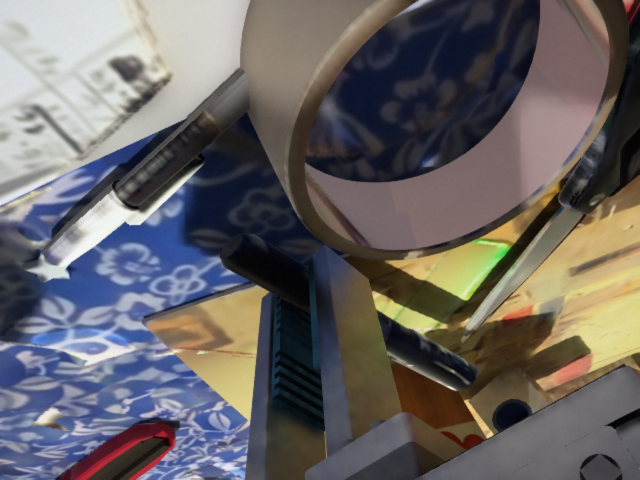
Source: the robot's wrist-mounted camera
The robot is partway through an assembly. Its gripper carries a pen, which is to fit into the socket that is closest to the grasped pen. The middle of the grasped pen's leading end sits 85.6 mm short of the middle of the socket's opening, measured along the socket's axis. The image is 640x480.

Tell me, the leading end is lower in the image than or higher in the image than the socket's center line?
higher

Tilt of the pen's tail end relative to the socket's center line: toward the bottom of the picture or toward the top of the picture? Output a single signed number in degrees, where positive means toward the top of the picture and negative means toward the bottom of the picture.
0

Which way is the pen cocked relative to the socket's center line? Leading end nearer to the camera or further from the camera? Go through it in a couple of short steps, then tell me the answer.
If it were straight, the pen would be seen about 25° from end-on
It's seen about 32° from end-on
Its tail end leans 32 - 25 = 7° further from the camera, so its leading end points nearer to the camera
=> nearer

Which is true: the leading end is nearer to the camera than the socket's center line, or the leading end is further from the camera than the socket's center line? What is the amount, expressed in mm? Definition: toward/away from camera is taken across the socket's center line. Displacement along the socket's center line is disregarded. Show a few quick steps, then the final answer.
Leading end at [464, 377], socket at [511, 416]
Gap along the axis ≈ 85.6 mm
Pushed straight in, it lands at [520, 410]
Its miss has a component of 4.4 px nearer to the camera
Scale that way ≈ 1.77 px/mm
Offset = 4.4 / 1.77 = 2.5 mm
=> nearer, 2.5 mm
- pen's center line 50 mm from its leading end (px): [405, 344]
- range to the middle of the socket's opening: 33.3 cm
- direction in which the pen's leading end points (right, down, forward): [0.67, 0.45, 0.59]
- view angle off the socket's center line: 19°
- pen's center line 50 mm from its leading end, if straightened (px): [416, 350]
